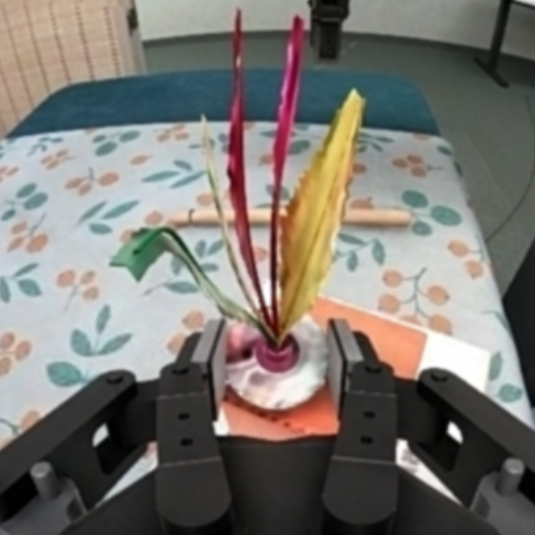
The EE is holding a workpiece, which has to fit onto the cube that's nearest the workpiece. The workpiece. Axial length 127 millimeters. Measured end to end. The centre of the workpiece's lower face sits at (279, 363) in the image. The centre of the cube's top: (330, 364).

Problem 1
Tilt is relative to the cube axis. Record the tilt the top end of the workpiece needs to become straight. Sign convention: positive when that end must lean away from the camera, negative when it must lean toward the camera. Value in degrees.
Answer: 10°

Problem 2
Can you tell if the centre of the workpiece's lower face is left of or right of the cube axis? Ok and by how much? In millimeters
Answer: left, 21.0 mm

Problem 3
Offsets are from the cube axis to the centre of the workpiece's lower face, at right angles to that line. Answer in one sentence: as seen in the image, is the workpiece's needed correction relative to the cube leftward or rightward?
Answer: Its needed correction is rightward.

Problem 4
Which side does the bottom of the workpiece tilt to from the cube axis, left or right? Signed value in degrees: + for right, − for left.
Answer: -2

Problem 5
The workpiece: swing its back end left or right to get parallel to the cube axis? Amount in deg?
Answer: left, 2°

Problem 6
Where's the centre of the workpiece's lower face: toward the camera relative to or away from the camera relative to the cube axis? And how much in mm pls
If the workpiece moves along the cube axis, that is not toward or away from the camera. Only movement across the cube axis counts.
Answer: toward, 7.0 mm

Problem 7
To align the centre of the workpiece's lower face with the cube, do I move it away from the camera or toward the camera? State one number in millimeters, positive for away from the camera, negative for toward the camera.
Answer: 7.0

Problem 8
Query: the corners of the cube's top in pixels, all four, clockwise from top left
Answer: (285, 282), (429, 331), (387, 466), (216, 398)

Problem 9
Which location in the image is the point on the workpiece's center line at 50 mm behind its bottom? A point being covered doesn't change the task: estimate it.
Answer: (278, 302)

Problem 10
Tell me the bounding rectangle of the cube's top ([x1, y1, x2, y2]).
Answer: [216, 282, 429, 466]

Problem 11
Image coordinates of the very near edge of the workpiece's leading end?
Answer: (275, 411)

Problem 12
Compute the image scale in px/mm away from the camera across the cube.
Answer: 2.0

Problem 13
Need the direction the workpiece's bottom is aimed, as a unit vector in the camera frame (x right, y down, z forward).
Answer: [-0.02, 0.46, 0.89]

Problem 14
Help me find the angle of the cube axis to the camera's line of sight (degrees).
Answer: 31°

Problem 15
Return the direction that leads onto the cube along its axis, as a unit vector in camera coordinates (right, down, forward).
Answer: [0.00, 0.61, 0.79]

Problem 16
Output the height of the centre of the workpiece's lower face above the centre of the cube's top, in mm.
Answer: 10.2 mm

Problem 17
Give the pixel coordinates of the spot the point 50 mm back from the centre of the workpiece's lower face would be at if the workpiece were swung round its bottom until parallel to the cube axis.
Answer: (276, 278)

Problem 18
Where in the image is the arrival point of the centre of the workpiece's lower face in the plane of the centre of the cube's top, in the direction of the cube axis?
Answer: (280, 375)
